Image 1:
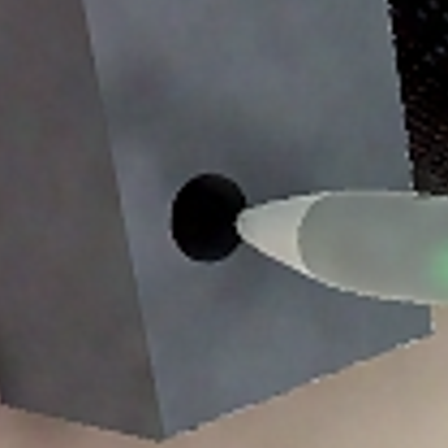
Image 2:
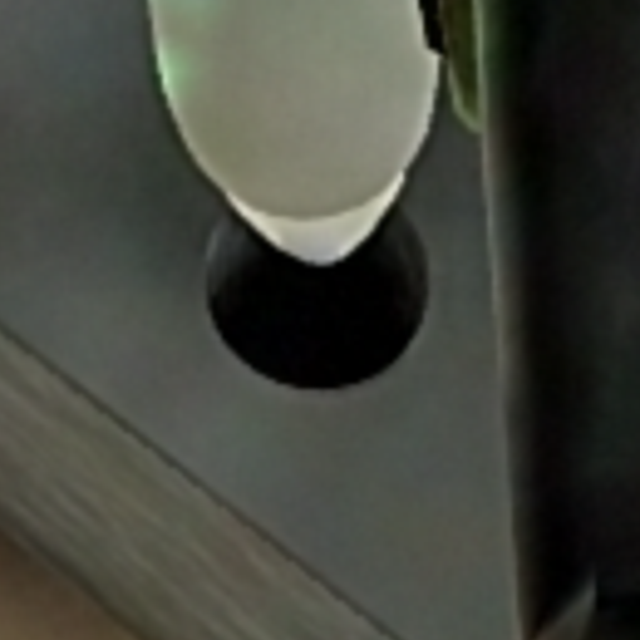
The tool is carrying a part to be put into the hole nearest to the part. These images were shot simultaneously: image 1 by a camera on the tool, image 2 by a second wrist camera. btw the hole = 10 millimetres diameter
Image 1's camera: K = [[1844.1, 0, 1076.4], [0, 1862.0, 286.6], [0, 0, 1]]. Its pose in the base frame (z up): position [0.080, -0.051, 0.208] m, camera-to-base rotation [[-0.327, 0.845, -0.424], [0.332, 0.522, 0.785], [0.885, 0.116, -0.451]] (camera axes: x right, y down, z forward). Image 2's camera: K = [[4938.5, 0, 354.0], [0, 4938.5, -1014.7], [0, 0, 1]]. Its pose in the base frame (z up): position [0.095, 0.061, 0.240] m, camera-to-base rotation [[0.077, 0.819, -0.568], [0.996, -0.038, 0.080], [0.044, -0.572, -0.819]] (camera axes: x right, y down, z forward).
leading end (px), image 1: x=248, y=224
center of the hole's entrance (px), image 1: x=210, y=218
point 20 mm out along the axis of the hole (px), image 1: x=336, y=237
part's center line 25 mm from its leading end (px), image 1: x=396, y=244
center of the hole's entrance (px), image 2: x=316, y=278
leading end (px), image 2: x=320, y=227
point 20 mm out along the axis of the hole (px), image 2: x=335, y=103
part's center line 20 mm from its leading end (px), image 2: x=299, y=61
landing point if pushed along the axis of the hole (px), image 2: x=315, y=281
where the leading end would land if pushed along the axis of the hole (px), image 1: x=209, y=218
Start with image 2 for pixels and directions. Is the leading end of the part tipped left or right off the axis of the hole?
right
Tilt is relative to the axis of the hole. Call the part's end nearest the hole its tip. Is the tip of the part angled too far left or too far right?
Too far right
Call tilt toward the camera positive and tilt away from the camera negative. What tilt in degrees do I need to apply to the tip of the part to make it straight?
+2.6°
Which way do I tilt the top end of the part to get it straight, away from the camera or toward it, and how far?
Away from the camera, 2.6 degrees
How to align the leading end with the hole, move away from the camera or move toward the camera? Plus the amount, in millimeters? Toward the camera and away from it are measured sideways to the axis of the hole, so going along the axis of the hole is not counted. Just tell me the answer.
0 mm
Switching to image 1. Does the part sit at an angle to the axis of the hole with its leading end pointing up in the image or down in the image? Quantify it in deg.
down, 0.5°
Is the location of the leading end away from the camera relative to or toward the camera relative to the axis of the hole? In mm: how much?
0 mm
